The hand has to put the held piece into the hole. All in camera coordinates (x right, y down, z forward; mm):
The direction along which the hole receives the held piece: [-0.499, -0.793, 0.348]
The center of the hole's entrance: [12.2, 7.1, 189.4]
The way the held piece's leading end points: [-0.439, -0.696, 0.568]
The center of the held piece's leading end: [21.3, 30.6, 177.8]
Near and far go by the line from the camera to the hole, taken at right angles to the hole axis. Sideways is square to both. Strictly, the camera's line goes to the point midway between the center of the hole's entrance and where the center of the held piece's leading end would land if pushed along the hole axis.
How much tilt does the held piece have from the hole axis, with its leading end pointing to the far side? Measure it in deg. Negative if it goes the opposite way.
14

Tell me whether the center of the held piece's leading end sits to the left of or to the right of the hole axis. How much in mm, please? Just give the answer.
Left, 4.7 mm

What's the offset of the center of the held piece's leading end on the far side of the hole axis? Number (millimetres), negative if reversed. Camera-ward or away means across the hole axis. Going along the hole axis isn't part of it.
-2.3
